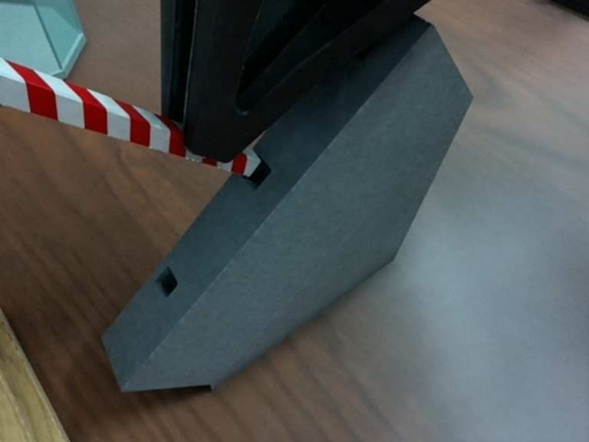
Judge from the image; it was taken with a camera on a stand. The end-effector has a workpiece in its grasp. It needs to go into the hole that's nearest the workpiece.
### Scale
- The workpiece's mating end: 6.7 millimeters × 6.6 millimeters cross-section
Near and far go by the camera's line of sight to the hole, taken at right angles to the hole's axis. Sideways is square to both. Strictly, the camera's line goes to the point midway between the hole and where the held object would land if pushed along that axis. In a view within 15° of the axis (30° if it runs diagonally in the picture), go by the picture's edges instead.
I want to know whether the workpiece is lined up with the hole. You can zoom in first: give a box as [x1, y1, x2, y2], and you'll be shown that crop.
[190, 120, 290, 220]
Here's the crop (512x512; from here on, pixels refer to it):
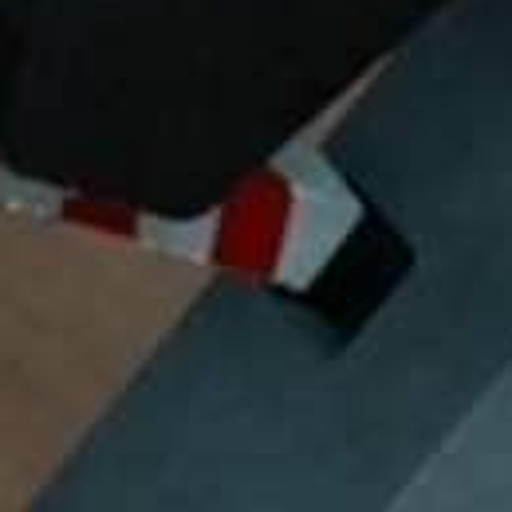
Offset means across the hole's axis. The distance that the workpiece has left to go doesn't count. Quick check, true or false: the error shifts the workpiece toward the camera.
True
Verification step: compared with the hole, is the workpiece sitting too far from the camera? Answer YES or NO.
NO
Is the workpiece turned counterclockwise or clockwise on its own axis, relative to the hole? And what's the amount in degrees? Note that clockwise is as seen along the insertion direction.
clockwise, 4°
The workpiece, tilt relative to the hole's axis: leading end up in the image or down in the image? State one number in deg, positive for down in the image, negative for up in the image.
-7
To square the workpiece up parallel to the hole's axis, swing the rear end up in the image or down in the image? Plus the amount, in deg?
up, 7°
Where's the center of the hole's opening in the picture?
(338, 270)
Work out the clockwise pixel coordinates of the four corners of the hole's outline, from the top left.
(348, 172), (421, 257), (328, 370), (258, 282)
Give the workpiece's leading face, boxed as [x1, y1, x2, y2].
[256, 145, 369, 295]
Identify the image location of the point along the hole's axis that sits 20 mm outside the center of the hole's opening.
(114, 160)
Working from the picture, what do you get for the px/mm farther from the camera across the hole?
11.5
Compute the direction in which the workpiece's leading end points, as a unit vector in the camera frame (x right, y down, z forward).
[0.61, 0.13, 0.78]
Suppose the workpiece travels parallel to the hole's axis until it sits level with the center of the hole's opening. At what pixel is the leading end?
(374, 251)
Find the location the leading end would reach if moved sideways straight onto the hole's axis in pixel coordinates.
(275, 239)
